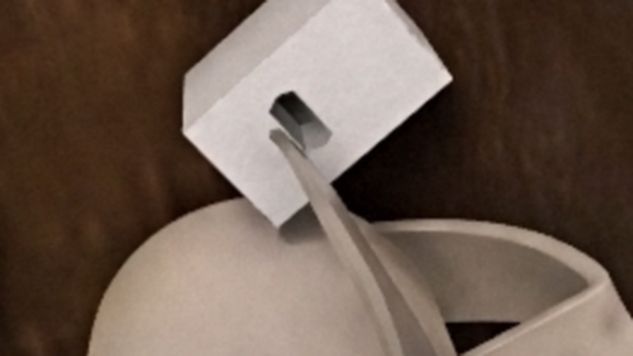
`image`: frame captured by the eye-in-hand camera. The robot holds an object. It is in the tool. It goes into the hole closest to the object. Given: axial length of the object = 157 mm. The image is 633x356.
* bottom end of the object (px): [289, 147]
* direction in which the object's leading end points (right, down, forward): [-0.13, -0.33, 0.93]
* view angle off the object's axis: 18°
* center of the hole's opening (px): [300, 122]
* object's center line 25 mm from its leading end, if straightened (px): [299, 197]

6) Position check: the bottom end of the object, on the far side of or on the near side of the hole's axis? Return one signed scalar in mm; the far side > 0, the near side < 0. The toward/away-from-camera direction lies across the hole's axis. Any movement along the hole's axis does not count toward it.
3

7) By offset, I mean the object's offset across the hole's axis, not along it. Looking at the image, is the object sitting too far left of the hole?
Yes

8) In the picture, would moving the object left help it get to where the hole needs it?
No
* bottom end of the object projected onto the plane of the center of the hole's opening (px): [287, 141]
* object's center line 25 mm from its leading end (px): [313, 189]

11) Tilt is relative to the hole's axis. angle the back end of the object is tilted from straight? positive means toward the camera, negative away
+2°
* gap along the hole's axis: 3 mm
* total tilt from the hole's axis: 6°
